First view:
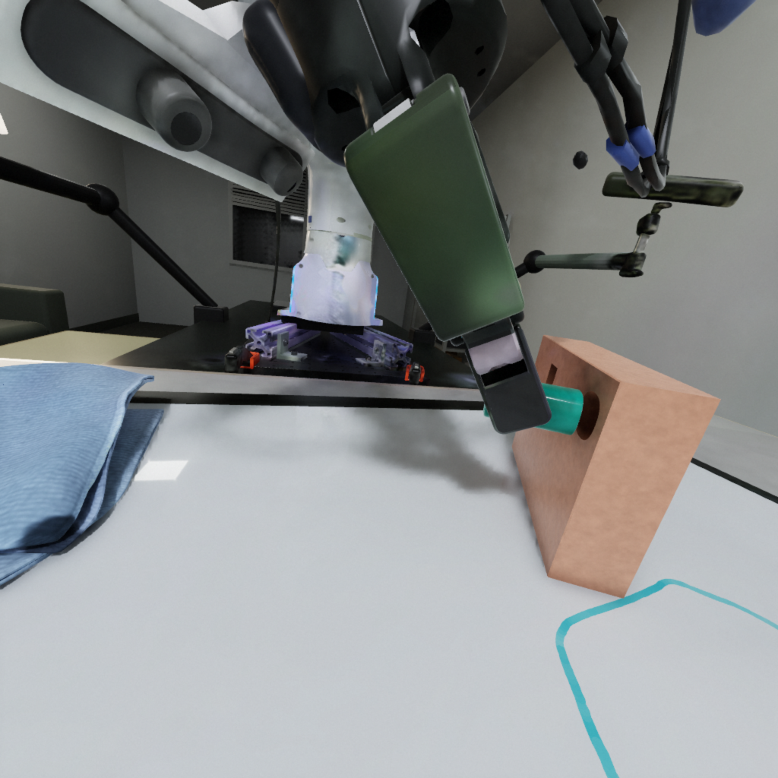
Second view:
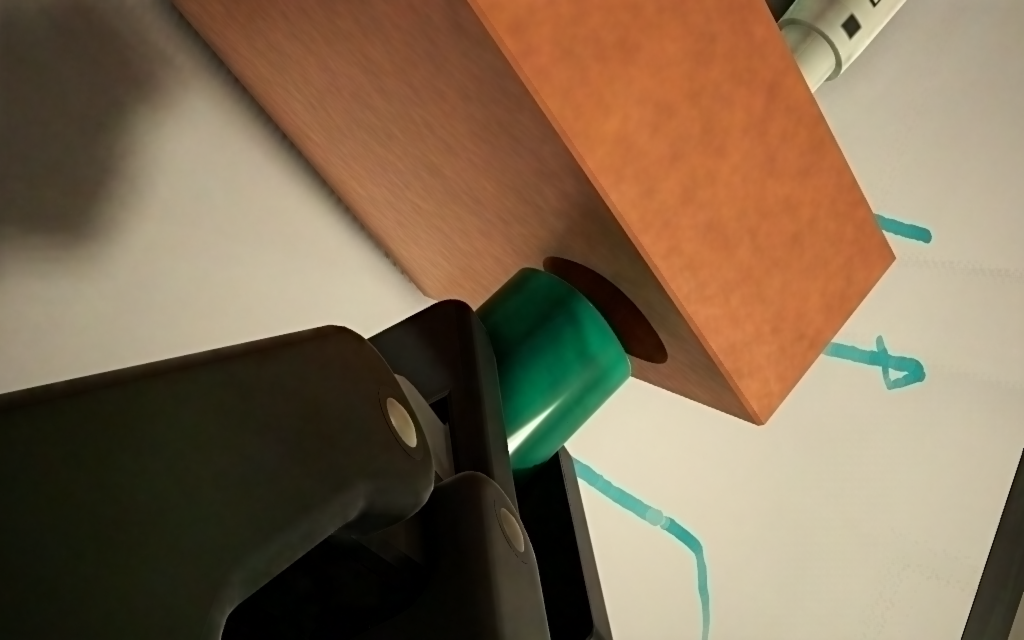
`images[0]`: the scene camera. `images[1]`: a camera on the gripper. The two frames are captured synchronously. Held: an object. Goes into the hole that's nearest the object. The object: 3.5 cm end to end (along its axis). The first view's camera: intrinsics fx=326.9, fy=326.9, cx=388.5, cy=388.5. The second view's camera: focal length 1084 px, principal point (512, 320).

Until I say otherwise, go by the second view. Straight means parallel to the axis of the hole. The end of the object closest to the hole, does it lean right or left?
It leans right.
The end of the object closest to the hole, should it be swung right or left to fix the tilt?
It should be swung left.
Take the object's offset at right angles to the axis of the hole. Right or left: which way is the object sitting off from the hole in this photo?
left
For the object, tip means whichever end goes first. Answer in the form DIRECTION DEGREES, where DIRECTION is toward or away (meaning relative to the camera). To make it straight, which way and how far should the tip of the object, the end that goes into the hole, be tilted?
toward 2
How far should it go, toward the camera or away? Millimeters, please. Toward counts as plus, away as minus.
-0.8 mm
